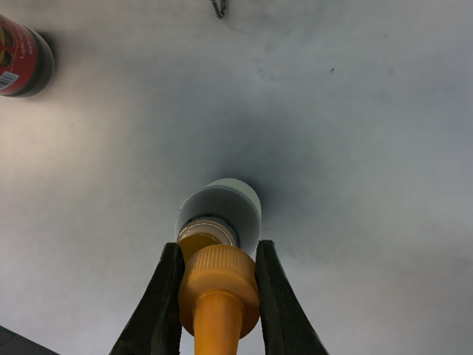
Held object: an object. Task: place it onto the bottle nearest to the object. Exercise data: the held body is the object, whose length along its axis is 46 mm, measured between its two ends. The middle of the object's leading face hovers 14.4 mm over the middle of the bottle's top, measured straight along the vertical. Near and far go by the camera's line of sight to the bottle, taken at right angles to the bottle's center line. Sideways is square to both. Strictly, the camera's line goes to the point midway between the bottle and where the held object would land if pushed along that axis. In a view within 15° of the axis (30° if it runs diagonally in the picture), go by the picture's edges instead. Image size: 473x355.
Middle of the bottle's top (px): (198,262)
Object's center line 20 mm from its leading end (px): (218,310)
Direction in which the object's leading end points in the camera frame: [0.00, -0.25, 0.97]
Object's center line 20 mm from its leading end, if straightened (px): (214,300)
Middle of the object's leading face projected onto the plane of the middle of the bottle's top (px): (224,267)

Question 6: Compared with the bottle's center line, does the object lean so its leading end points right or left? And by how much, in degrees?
8.3° left

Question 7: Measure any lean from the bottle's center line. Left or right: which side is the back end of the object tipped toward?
Right

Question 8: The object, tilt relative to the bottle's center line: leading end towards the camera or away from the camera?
Towards

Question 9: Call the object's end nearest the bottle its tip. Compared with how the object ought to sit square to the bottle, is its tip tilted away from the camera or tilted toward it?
Toward it

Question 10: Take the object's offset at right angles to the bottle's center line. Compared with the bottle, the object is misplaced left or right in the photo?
Right

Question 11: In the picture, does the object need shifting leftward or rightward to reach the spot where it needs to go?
It needs shifting leftward.
